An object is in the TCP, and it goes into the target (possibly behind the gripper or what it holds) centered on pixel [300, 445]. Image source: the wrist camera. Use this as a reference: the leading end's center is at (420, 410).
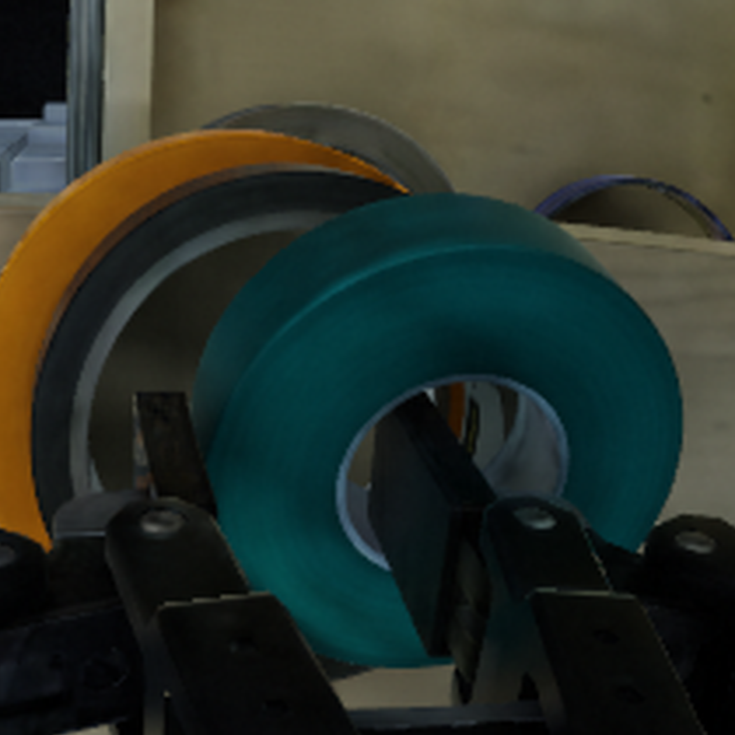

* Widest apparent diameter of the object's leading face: 457 px
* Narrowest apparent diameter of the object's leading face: 384 px
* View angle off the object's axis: 35°
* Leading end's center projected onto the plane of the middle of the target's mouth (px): (386, 377)
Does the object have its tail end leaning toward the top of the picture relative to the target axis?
No
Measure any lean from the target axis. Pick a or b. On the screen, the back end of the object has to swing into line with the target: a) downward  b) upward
b
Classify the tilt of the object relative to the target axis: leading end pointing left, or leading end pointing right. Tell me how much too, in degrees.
1° left
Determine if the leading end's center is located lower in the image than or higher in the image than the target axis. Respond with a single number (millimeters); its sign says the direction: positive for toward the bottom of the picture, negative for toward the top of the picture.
-12.4
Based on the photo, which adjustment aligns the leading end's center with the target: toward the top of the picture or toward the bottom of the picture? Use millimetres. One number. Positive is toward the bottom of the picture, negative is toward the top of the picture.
12.4
